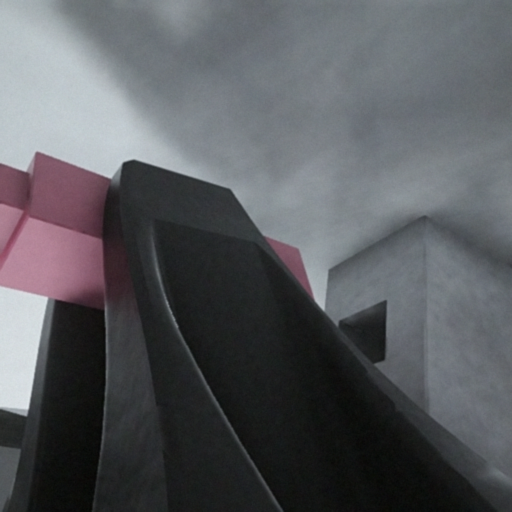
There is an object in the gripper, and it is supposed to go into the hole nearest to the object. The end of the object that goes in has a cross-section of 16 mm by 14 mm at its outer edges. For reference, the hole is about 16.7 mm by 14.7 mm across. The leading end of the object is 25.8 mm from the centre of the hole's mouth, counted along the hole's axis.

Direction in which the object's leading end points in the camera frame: [0.80, 0.27, 0.54]
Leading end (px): [282, 298]
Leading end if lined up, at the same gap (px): [268, 297]
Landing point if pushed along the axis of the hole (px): [378, 342]
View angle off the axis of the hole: 53.8°
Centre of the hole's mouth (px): [360, 338]
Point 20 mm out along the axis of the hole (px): [290, 307]

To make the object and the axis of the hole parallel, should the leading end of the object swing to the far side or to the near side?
Near side

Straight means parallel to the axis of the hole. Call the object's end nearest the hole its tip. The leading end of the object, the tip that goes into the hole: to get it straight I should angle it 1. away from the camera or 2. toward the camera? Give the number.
2

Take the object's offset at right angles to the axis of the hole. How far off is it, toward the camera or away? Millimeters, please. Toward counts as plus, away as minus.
+6.4 mm

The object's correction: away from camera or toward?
Away from the camera.
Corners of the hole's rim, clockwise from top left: [338, 320], [387, 299], [385, 360], [334, 377]
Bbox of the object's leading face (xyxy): [253, 248, 317, 348]

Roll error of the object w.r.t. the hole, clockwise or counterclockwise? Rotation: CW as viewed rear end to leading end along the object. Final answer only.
Counterclockwise

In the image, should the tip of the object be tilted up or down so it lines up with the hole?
down
